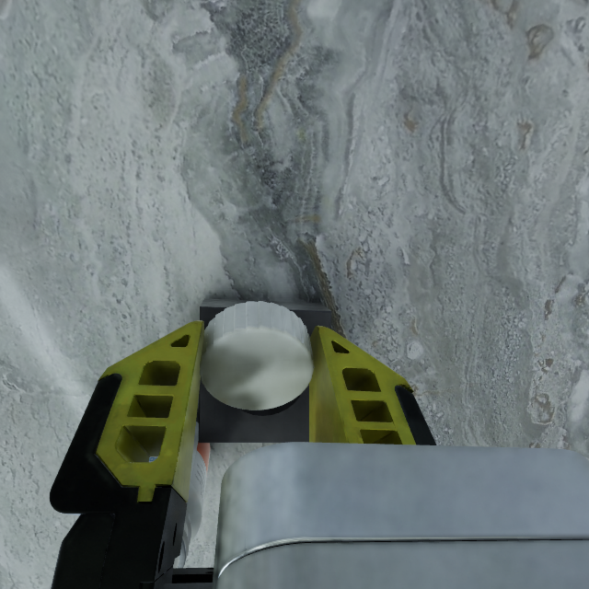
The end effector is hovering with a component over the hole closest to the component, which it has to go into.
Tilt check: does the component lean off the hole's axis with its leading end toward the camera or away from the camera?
toward
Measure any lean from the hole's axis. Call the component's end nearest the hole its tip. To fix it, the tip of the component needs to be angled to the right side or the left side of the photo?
It needs to be angled to the left side.
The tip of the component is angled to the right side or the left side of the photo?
It is angled to the right side.
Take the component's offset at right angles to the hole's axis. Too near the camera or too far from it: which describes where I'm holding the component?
Too near the camera.
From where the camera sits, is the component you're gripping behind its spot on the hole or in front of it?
In front
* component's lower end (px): x=256, y=345
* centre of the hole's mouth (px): x=264, y=375
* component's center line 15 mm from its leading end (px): x=257, y=372
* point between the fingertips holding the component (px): x=258, y=329
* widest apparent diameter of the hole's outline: 87 px
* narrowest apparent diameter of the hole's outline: 82 px
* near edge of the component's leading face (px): x=244, y=301
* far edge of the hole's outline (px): x=272, y=414
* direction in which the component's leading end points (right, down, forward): [-0.06, -0.60, 0.79]
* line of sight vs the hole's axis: 20°
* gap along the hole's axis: 32.8 mm
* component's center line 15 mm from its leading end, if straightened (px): x=258, y=356
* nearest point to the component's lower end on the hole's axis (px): x=269, y=402
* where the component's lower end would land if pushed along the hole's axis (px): x=253, y=327
